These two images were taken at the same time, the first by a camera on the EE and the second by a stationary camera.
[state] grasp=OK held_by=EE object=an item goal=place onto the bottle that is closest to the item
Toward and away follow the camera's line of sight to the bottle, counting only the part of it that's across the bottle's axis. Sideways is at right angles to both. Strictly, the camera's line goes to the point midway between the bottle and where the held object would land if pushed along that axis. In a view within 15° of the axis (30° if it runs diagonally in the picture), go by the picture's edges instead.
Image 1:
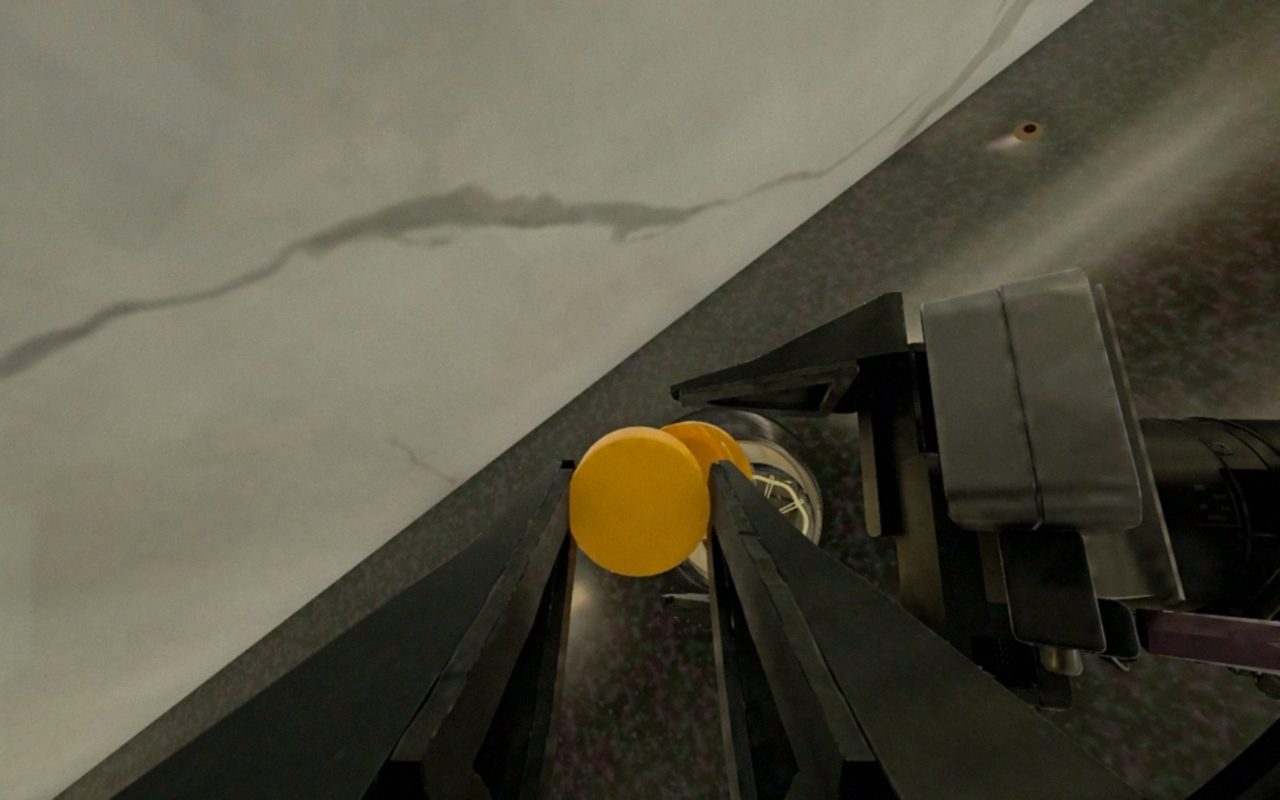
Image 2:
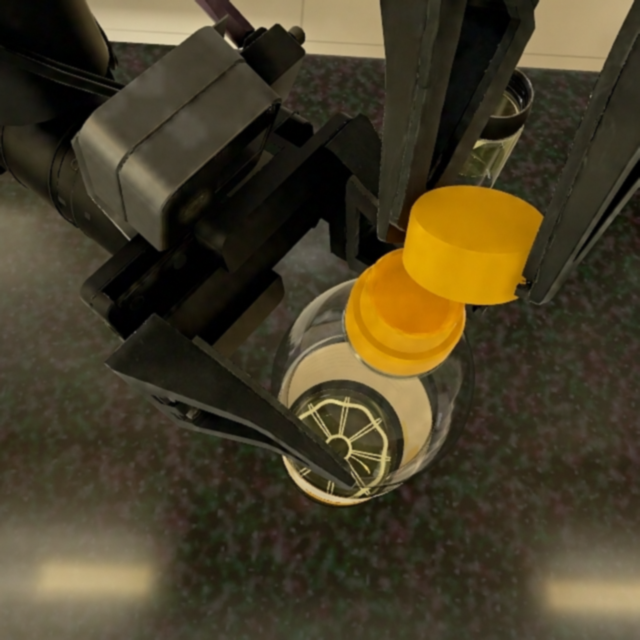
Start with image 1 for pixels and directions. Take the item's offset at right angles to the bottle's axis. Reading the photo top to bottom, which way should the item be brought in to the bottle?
Toward the top

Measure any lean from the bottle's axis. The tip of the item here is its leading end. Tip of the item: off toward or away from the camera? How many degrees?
Away, 25°

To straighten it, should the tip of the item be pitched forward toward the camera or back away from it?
The tip should be pitched forward toward the camera.

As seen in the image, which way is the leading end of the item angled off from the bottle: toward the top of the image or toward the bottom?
top

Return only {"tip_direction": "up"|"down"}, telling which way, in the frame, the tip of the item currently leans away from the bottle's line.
{"tip_direction": "up"}

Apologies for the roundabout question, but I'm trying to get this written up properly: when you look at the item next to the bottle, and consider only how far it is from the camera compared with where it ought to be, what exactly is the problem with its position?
It's too far from the camera

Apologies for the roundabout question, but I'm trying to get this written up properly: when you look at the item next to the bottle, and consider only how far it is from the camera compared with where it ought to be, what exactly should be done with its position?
Move it closer to the camera

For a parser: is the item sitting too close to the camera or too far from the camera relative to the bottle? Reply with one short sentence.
It is too far from the camera.
